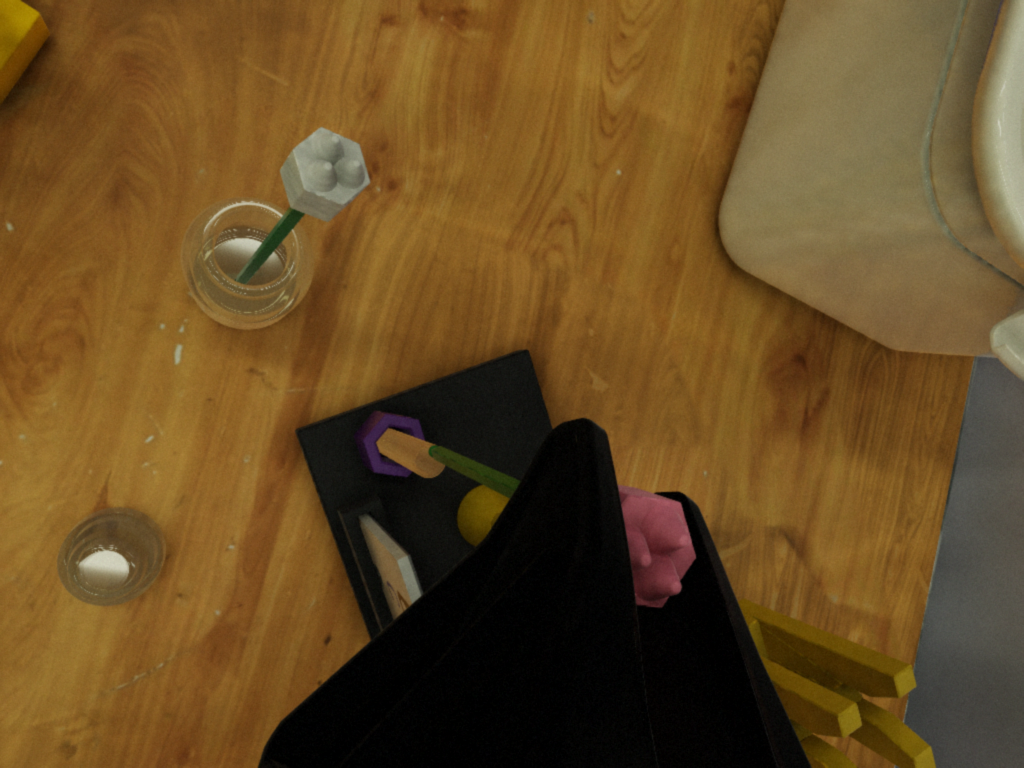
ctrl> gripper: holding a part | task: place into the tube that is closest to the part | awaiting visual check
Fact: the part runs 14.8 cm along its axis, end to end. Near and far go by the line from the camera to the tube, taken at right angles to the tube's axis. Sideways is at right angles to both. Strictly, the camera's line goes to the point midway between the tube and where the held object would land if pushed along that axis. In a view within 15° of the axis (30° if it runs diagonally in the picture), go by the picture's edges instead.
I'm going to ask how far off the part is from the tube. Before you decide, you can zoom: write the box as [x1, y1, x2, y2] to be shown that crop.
[390, 380, 490, 480]
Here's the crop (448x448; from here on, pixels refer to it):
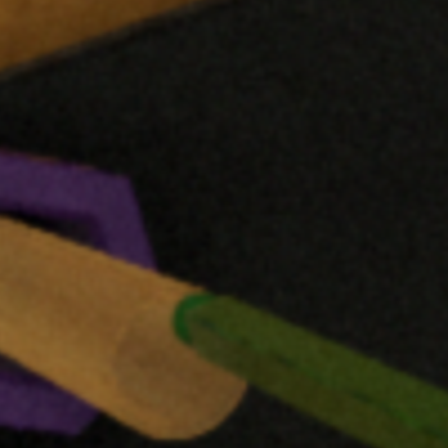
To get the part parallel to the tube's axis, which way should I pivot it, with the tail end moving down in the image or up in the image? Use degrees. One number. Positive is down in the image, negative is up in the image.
-1
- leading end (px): (192, 316)
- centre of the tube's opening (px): (177, 363)
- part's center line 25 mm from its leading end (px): (283, 359)
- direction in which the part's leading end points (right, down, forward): [-0.37, -0.04, 0.93]
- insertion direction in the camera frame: [-0.38, -0.02, 0.92]
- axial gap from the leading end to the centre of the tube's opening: 4 mm
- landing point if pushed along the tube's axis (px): (180, 311)
